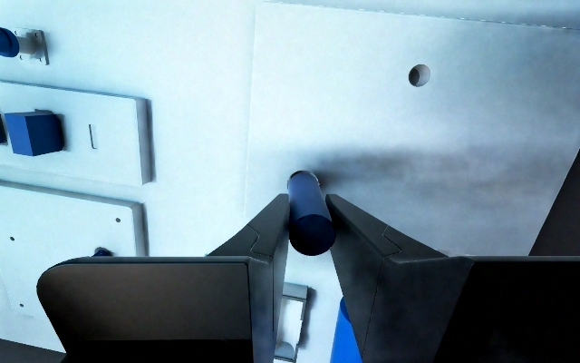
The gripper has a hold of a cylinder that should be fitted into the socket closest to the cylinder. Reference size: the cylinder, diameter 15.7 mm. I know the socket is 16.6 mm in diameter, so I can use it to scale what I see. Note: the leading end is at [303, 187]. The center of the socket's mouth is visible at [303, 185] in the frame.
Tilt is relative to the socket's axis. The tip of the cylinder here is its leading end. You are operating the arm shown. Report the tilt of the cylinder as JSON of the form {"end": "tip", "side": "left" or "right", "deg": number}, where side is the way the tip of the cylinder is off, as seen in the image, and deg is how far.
{"end": "tip", "side": "left", "deg": 8}
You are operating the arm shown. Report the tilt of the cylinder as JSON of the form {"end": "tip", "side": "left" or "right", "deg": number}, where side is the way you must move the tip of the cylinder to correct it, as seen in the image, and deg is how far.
{"end": "tip", "side": "right", "deg": 8}
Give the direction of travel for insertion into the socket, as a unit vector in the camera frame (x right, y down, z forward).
[0.13, -0.31, 0.94]
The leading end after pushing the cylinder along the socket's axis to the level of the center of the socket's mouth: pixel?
[303, 185]
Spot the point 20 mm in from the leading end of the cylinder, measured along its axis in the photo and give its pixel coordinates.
[306, 202]
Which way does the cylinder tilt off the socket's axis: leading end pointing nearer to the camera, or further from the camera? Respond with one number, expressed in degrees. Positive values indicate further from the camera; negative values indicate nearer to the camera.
+2
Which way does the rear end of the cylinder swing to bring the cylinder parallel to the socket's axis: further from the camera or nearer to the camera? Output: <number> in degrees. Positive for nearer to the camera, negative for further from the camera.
-2
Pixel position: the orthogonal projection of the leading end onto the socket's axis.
[302, 187]
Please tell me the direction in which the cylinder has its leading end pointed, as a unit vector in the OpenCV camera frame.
[-0.02, -0.31, 0.95]
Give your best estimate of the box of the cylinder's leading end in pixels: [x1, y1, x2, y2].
[288, 172, 318, 201]
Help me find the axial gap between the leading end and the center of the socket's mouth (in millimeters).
3
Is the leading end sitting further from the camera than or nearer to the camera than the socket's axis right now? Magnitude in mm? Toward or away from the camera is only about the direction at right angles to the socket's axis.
0 mm
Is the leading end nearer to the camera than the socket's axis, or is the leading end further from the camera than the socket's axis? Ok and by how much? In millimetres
0 mm
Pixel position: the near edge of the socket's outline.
[306, 170]
